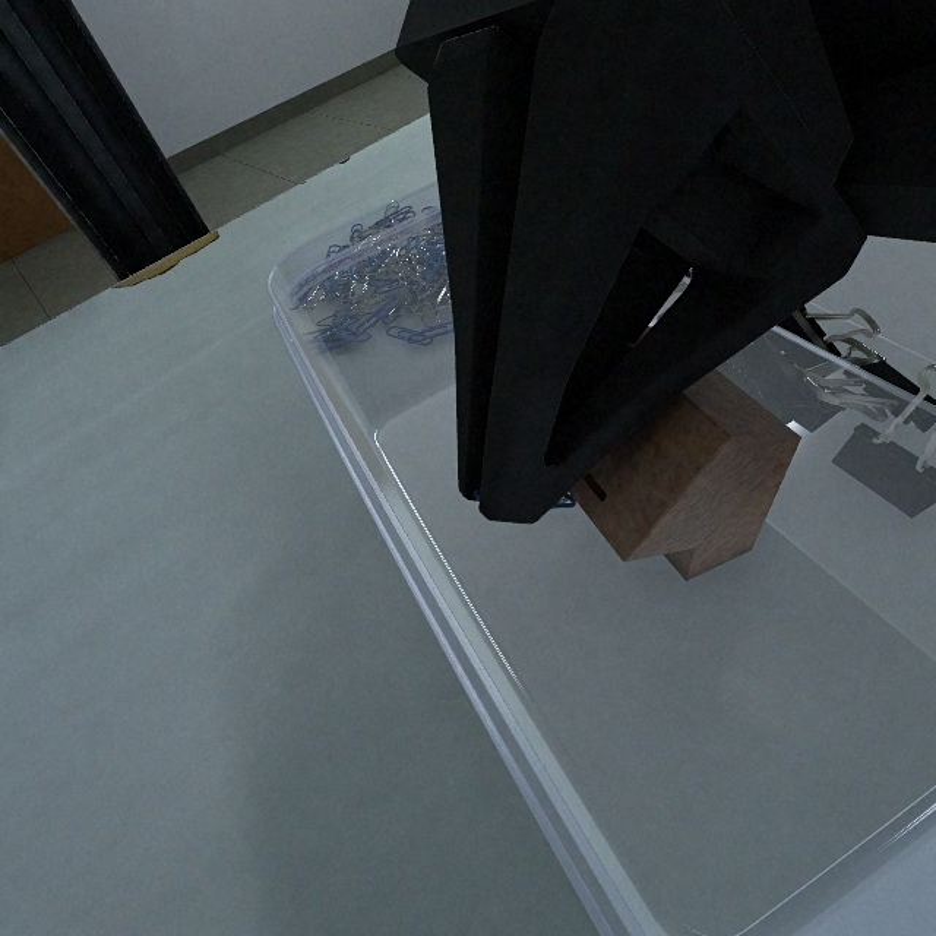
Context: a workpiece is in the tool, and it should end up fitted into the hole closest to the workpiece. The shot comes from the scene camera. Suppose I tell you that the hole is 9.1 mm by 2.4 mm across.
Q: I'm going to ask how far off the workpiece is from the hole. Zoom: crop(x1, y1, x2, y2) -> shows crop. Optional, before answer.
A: crop(540, 430, 690, 580)
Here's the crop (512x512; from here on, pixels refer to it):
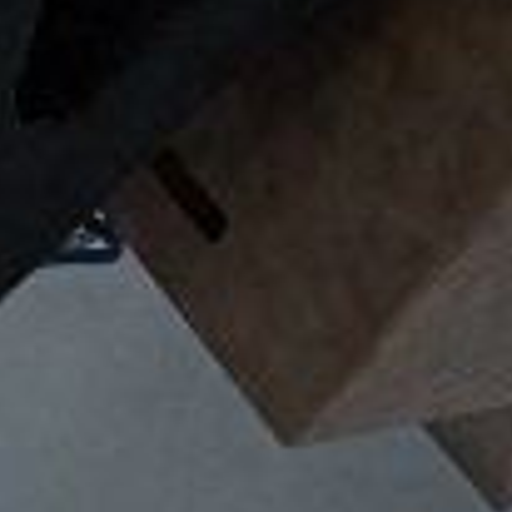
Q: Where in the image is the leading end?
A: (108, 230)
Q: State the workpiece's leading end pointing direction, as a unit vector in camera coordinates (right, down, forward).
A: [0.80, 0.03, 0.60]
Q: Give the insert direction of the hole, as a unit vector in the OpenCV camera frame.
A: [0.82, -0.03, 0.57]
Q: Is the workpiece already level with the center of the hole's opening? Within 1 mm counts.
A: no
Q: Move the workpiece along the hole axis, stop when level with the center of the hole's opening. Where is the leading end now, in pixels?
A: (151, 226)
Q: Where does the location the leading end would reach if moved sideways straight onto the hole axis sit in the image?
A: (141, 192)
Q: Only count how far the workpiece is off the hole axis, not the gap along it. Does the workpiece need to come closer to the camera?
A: Yes.
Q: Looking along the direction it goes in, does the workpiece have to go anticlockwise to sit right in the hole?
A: No
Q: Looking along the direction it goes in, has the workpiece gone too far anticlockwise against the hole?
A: Yes
